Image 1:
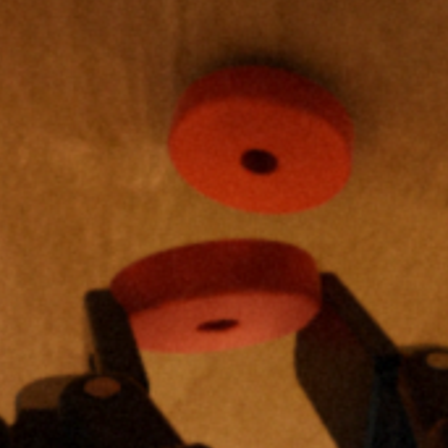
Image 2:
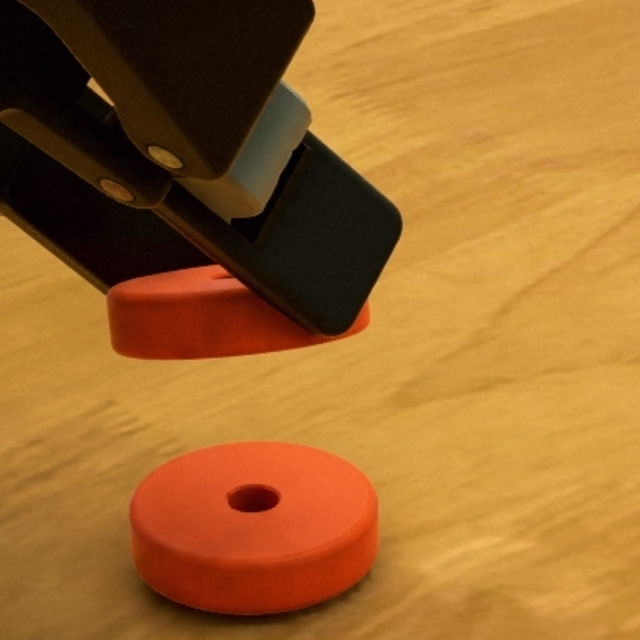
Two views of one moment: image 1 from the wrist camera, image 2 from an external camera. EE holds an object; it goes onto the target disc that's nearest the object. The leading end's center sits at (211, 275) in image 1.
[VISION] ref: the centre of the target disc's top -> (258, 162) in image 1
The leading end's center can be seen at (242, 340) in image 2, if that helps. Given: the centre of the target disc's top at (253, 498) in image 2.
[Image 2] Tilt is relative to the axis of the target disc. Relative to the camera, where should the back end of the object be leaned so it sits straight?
Toward the camera

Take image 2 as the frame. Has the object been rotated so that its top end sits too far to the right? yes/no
no

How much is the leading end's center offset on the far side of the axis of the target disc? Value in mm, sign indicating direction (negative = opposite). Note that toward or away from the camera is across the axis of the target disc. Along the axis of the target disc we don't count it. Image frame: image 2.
-7.1

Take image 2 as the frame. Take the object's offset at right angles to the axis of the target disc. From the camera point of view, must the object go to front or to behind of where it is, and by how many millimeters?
To behind, 7.1 mm

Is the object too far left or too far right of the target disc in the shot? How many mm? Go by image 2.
Left, 0.7 mm
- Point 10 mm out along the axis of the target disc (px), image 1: (251, 203)
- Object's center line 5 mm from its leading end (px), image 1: (215, 301)
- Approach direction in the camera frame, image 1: [0.25, -0.84, 0.49]
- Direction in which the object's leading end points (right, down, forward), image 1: [-0.07, -0.93, 0.35]
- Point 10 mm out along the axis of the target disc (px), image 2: (250, 440)
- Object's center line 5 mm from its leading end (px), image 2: (238, 306)
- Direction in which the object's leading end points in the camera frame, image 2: [0.10, 0.98, 0.15]
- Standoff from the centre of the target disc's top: 30.5 mm
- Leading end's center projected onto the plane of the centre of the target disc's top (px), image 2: (249, 522)
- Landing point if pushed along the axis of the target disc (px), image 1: (237, 142)

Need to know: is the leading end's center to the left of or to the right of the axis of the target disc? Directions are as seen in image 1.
Left

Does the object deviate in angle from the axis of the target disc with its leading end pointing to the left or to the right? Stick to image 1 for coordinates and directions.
Left

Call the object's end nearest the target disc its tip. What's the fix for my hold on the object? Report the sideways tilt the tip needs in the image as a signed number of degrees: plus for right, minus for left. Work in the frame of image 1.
17.4°
